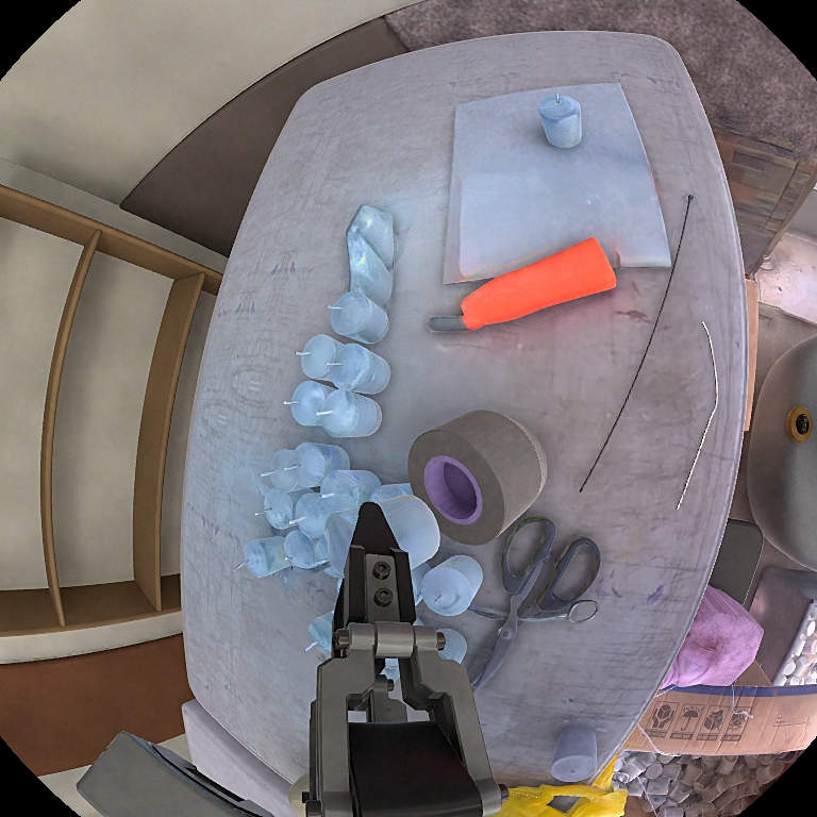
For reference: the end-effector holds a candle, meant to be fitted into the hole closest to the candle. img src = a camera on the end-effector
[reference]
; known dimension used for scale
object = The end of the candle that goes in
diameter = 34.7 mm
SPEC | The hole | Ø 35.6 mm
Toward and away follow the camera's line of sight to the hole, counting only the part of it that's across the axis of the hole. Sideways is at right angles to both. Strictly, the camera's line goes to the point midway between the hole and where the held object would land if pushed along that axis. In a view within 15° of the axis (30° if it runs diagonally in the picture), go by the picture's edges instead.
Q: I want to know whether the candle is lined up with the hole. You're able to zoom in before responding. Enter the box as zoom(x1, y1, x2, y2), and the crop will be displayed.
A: zoom(210, 390, 550, 730)
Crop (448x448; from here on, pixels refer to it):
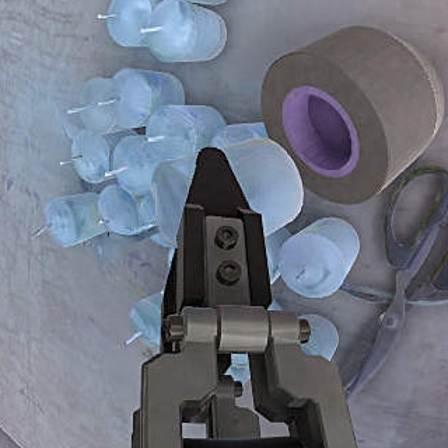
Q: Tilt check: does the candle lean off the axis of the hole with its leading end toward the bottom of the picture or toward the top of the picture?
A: down
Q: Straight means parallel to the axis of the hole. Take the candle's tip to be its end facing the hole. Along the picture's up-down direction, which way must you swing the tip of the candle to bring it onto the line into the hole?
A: Upward
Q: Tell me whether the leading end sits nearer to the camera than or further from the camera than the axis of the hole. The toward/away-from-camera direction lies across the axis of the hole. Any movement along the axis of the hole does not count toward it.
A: nearer
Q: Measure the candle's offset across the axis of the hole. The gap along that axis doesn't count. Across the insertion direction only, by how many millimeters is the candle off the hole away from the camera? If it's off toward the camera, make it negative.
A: -6 mm
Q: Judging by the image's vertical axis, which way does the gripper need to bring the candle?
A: Up
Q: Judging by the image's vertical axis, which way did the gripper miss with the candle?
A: Down
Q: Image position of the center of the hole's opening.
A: (318, 133)
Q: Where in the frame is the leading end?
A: (273, 179)
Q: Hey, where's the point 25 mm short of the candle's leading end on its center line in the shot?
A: (218, 202)
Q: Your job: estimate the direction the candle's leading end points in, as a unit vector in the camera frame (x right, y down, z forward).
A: [0.76, -0.13, 0.64]
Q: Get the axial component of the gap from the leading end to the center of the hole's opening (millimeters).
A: 35
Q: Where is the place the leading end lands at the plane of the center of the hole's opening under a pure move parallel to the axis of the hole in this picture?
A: (333, 138)
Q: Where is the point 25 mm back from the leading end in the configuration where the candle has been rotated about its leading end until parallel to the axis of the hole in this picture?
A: (220, 212)
